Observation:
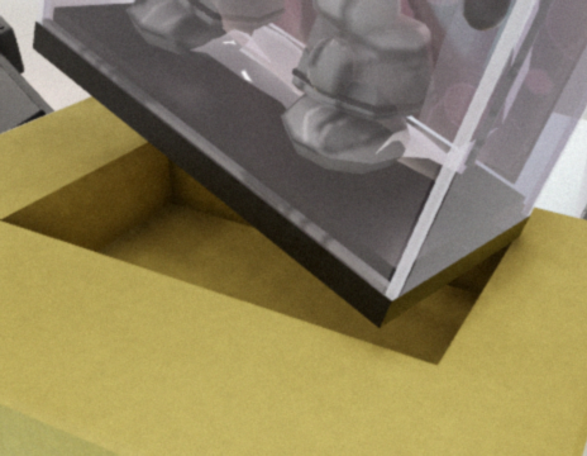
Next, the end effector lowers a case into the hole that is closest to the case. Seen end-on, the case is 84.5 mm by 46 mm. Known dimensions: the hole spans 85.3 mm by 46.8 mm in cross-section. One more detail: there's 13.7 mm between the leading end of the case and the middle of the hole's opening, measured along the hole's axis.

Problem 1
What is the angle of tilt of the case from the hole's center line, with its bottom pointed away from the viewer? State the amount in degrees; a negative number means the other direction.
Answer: 6
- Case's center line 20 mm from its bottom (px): (312, 48)
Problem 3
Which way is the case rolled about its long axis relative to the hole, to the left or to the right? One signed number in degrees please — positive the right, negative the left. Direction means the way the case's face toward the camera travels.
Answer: -13
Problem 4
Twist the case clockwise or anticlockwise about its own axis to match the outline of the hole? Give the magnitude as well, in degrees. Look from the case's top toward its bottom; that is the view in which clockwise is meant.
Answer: Anticlockwise, 13°
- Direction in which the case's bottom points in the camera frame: [-0.34, 0.78, 0.52]
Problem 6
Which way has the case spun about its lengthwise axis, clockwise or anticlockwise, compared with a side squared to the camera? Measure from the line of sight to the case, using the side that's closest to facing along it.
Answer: Clockwise
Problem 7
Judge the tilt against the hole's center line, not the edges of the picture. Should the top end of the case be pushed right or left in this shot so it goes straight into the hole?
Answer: Left.
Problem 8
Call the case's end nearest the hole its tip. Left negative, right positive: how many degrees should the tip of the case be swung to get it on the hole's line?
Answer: 15°
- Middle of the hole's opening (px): (271, 223)
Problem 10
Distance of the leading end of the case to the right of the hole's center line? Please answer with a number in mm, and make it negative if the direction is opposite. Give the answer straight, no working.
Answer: 2.2
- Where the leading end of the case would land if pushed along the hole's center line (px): (282, 209)
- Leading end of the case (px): (282, 145)
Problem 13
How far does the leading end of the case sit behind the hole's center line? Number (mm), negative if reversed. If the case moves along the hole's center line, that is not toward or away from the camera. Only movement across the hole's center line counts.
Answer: 5.4
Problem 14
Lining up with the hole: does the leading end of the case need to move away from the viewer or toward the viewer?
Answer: Toward
